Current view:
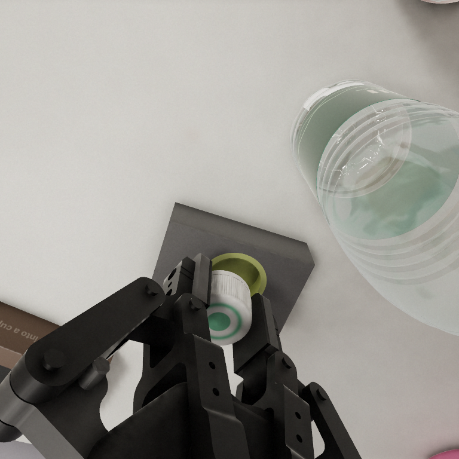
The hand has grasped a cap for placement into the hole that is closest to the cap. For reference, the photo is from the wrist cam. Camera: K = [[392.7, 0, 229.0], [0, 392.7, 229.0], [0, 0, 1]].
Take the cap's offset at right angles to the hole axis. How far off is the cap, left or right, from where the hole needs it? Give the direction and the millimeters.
7.4 mm left
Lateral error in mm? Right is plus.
-7.4 mm
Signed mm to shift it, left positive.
-7.4 mm
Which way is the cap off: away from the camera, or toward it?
toward
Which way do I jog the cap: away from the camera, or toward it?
away
